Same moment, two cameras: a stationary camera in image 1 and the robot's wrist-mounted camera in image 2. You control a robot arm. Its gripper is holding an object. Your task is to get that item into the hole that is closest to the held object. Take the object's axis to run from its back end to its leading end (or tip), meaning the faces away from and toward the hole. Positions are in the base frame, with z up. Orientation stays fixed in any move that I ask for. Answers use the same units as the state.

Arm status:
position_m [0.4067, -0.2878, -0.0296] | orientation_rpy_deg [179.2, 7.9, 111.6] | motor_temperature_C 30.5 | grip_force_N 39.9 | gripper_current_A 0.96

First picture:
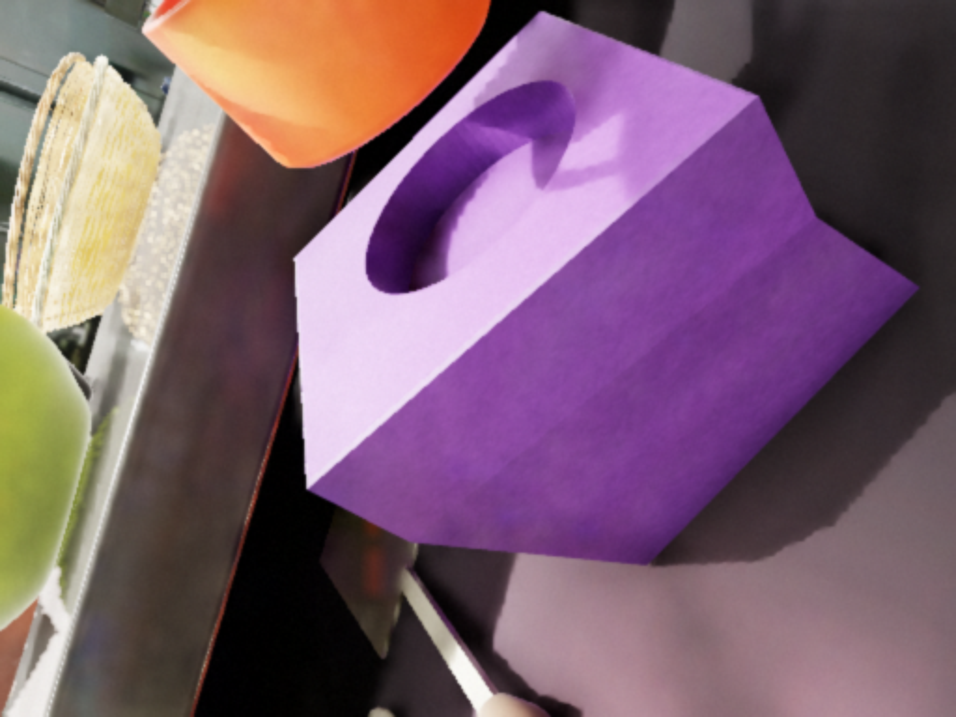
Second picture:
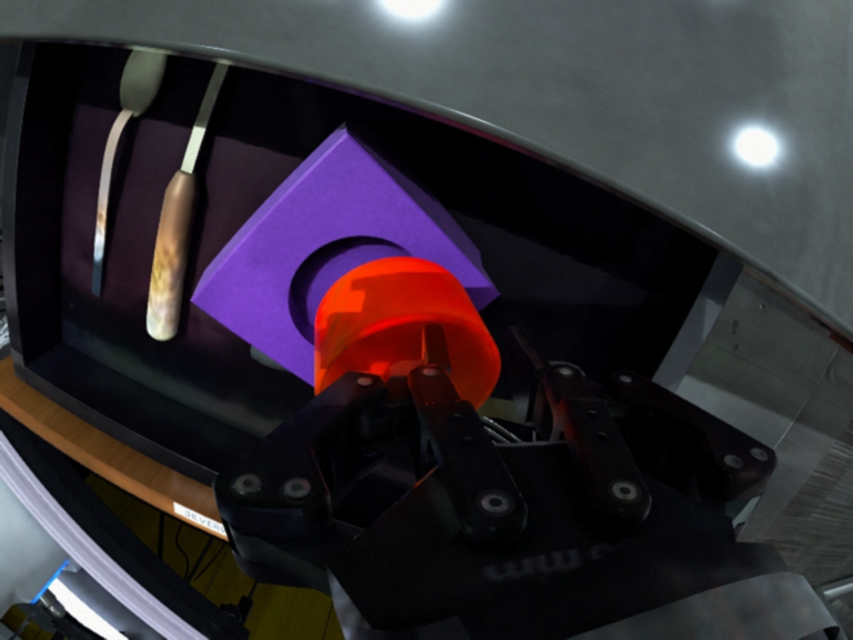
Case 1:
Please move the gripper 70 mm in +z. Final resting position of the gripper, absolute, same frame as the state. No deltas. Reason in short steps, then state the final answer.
Now at [0.4067, -0.2878, -0.0296]
Move by [0.0000, 0.0000, 0.0700]
x: 0.4067 + 0.0000 = 0.4067
y: -0.2878 + 0.0000 = -0.2878
z: -0.0296 + 0.0700 = 0.0404
Answer: [0.4067, -0.2878, 0.0404]
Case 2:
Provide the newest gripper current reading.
0.96 A
